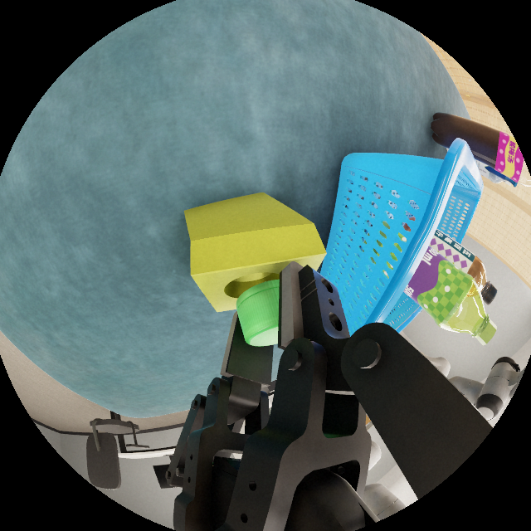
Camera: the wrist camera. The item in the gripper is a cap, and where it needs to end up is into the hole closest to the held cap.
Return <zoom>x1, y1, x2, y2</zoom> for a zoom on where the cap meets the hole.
<zoom>190, 210, 340, 360</zoom>
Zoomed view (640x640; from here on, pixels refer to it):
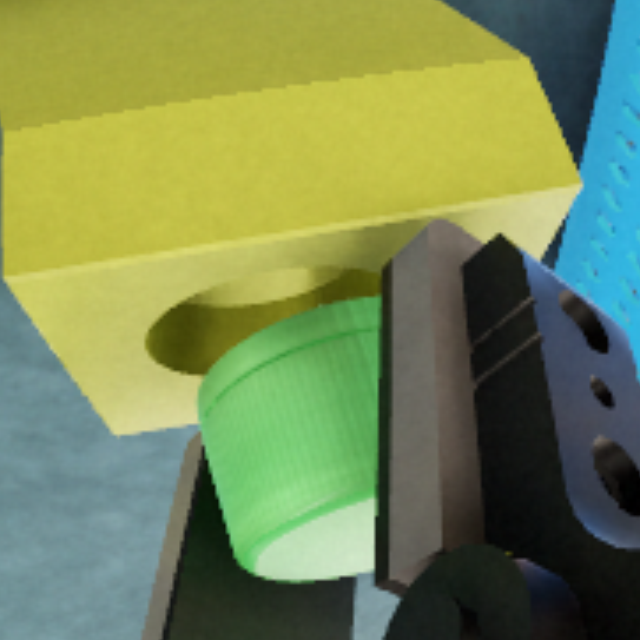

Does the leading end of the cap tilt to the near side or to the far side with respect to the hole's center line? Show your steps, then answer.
If it were straight, the cap would be seen about 72° from end-on
It's seen about 63° from end-on
Its tail end leans 72 - 63 = 9° to the near side, so its leading end points to the far side
Final answer: far side

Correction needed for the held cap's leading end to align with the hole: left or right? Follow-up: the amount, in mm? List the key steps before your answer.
Leading end at (335,378), hole at (276,329)
Gap along the axis ≈ 10.4 mm
Pushed straight in, it lands at (316,292)
Its miss has a component of 47.2 px right
Scale that way ≈ 8.52 px/mm
Offset = 47.2 / 8.52 = 5.5 mm
Final answer: left, 5.5 mm

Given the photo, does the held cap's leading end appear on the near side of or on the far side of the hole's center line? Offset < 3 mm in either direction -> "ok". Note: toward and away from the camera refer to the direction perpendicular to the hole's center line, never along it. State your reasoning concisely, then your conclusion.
Leading end at (335,378), hole at (276,329)
Gap along the axis ≈ 10.4 mm
Pushed straight in, it lands at (316,292)
Its miss has a component of 28.2 px to the near side
Scale that way ≈ 3.35 px/mm
Offset = 28.2 / 3.35 = 8.4 mm
Final answer: near side

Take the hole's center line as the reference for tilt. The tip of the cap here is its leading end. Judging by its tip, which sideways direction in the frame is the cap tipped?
Left
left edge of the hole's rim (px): (148,355)
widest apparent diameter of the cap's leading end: 284 px
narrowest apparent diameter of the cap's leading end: 130 px
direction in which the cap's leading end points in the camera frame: [-0.25, -0.76, 0.59]
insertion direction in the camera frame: [-0.20, -0.86, 0.47]
